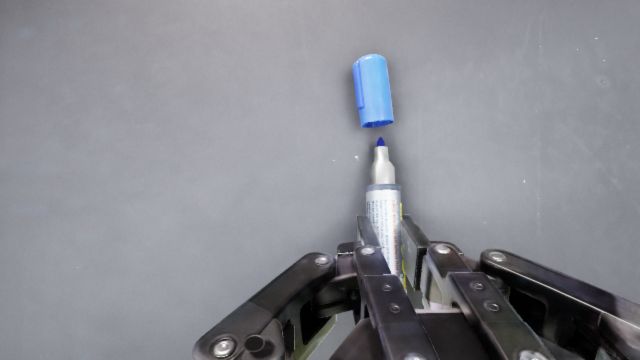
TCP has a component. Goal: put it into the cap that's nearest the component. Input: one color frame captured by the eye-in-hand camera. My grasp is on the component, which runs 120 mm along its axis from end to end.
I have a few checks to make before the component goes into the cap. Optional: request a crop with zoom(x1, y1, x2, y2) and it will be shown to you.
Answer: zoom(320, 100, 420, 200)
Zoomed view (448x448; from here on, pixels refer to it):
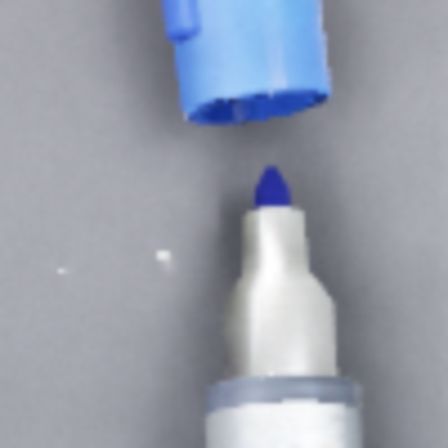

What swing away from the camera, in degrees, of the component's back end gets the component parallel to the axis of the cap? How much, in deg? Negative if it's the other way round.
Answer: +11

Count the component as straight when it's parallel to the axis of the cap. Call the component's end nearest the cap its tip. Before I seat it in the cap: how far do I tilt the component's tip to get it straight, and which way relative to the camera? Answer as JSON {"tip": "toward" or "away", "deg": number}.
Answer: {"tip": "toward", "deg": 11}

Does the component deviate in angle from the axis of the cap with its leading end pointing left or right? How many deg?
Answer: 4 degrees right

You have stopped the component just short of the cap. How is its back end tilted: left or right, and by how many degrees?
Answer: Left, 4°

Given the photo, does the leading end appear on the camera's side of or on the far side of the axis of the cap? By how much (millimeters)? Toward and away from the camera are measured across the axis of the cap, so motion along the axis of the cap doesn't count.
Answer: Hard to tell from this view: probably between 4.0 mm to the camera's side and 8.0 mm to the far side. A closer look or another angle would help.
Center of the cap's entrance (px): (256, 108)
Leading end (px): (270, 166)
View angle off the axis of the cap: 79 degrees
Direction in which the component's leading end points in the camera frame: [-0.01, -0.98, 0.21]
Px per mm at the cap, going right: 8.5
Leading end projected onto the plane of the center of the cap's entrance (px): (263, 110)
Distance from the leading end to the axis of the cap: 2.3 mm
